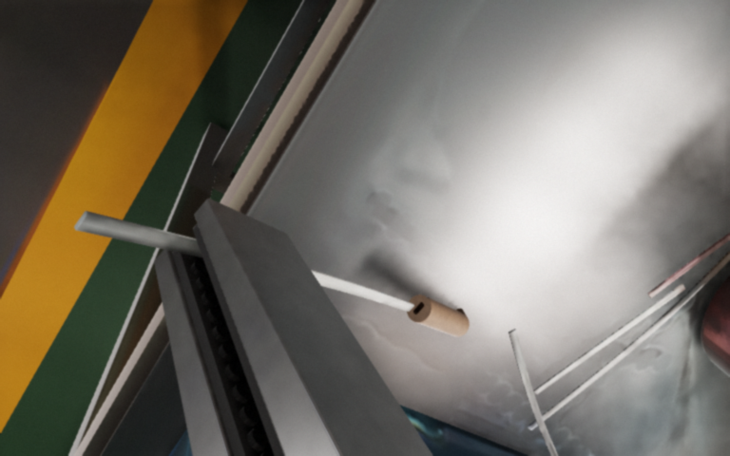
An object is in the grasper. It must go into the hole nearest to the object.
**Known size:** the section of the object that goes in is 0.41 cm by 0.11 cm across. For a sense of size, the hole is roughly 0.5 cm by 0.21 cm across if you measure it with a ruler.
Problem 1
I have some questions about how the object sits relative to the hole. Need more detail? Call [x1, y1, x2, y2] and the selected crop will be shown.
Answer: [360, 260, 460, 360]
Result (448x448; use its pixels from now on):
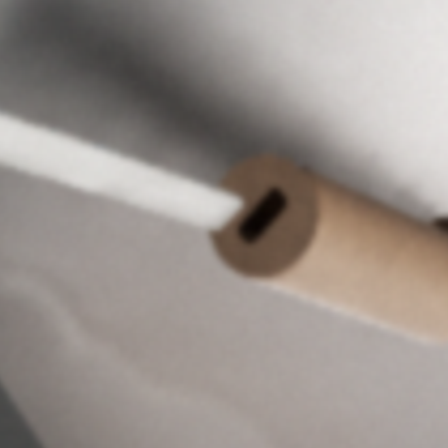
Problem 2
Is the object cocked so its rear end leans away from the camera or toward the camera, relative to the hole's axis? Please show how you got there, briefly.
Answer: Leading end at [227, 213]
30 mm back along its center line: [47, 165]
If it were straight, that would be at [22, 130]
The difference has a component of 35.0 px toward the camera
At about 11.7 px/mm, that's 35.0 / 11.7 = 3.0 mm
Its rear end leans asin(3.0 / 30) = 6° that way, so its leading end points away from the camera
=> Toward
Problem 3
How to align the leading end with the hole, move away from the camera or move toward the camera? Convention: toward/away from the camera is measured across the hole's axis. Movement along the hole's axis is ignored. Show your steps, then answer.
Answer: Leading end at [227, 213], hole at [262, 216]
Gap along the axis ≈ 2.6 mm
Pushed straight in, it lands at [242, 219]
Its miss has a component of 17.6 px away from the camera
Scale that way ≈ 10.8 px/mm
Offset = 17.6 / 10.8 = 1.6 mm
=> Toward
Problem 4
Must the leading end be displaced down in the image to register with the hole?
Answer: No
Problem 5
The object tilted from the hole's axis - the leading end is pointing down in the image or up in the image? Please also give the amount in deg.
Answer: 3° up
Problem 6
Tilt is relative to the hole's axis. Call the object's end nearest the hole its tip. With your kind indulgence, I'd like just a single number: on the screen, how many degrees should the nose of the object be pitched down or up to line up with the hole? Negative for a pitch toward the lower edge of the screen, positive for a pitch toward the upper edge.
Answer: -3°
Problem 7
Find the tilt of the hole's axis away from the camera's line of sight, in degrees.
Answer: 30
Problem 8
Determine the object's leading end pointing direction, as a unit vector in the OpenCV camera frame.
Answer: [0.49, 0.25, 0.83]
